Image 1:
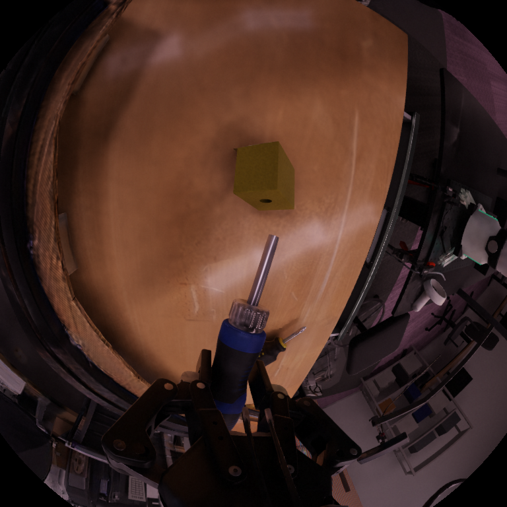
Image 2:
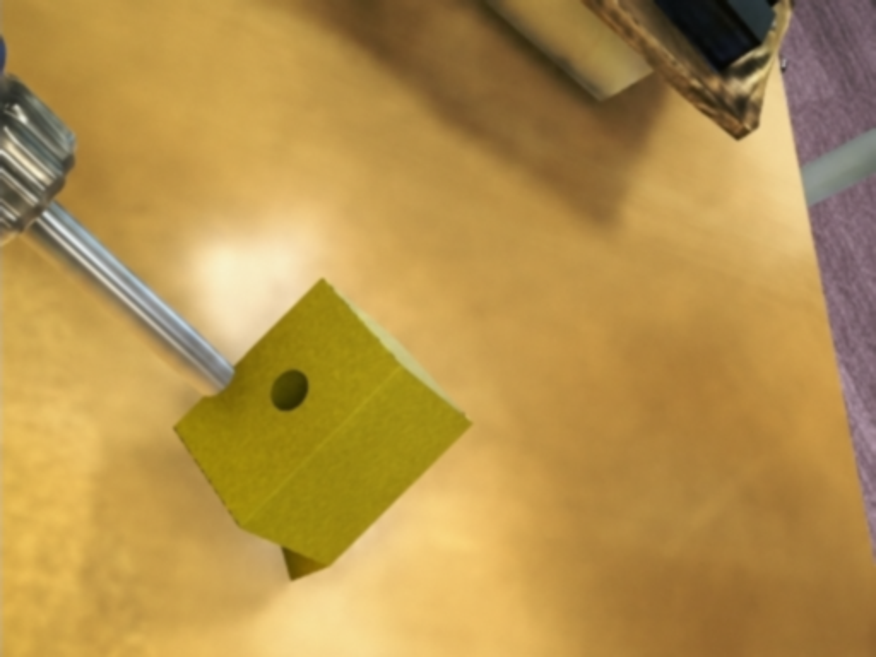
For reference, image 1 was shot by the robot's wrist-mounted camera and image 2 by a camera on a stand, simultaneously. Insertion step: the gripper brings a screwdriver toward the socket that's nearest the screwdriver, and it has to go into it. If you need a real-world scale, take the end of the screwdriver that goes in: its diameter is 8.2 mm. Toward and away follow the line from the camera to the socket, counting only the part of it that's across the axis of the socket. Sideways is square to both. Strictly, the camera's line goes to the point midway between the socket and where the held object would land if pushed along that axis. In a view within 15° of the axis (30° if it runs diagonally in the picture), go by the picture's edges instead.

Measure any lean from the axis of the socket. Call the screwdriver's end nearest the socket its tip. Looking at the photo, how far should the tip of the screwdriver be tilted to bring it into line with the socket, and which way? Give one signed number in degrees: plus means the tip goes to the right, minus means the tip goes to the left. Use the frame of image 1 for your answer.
-14.0°

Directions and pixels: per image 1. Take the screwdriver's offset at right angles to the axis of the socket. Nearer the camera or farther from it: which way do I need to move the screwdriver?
Nearer the camera.

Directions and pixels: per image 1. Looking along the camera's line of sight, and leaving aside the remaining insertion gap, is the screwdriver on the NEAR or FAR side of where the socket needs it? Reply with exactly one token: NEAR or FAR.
FAR

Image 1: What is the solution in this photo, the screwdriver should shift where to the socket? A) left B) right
A

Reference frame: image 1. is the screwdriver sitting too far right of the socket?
yes
